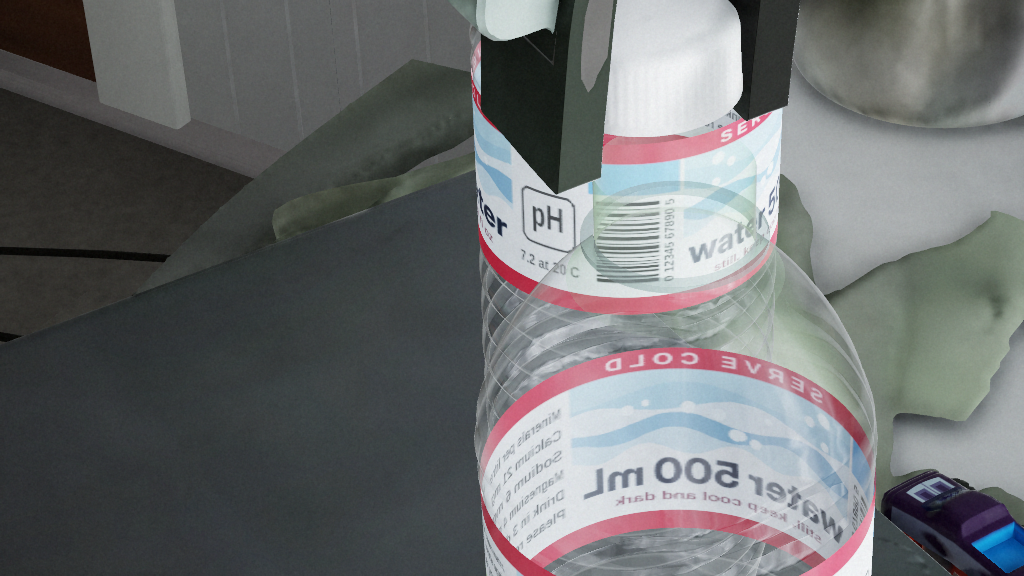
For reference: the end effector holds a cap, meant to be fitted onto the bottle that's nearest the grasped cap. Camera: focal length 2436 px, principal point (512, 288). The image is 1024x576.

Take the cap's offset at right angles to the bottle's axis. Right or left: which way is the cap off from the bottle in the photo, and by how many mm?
Left, 4 mm
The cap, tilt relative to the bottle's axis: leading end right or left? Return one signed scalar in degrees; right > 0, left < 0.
1
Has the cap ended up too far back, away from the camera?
No
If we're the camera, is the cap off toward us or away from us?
toward us
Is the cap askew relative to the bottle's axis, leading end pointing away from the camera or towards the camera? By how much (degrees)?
towards, 1 degree
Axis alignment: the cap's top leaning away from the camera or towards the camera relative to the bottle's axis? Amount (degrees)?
away, 1 degree
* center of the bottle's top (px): (674, 230)
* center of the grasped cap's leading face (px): (646, 87)
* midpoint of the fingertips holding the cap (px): (629, 109)
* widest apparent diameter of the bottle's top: 188 px
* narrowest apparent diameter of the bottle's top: 106 px
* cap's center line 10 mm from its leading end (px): (643, 24)
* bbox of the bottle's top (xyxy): [581, 178, 769, 285]
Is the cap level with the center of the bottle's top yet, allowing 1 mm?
no
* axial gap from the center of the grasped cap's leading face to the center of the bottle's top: 25 mm
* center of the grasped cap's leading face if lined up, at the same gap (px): (673, 83)
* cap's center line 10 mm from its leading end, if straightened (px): (645, 25)
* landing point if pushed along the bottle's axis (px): (648, 234)
